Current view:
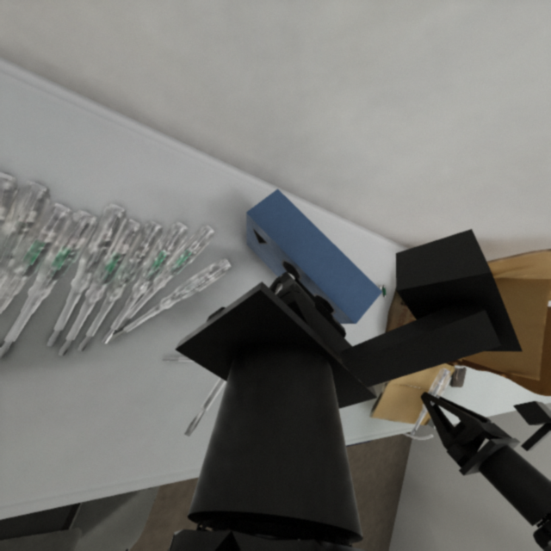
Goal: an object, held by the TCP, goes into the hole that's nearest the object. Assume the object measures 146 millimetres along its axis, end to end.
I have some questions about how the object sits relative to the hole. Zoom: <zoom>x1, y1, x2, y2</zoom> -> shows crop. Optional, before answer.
<zoom>240, 210, 340, 310</zoom>
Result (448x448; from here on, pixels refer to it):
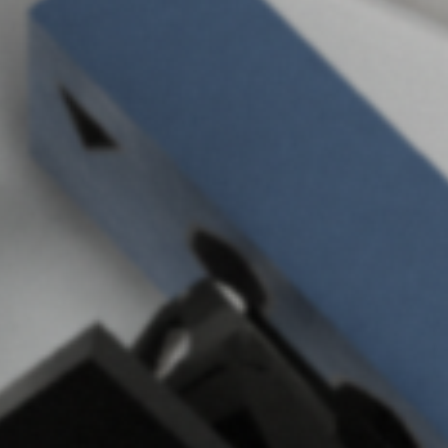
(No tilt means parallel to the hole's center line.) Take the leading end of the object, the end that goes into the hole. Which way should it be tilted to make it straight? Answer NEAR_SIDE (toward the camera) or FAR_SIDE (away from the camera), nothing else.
NEAR_SIDE
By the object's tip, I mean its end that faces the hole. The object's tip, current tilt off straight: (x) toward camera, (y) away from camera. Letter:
y
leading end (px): (222, 298)
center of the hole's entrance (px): (229, 272)
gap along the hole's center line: 6 mm
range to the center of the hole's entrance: 19.5 cm
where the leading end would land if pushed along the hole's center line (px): (238, 282)
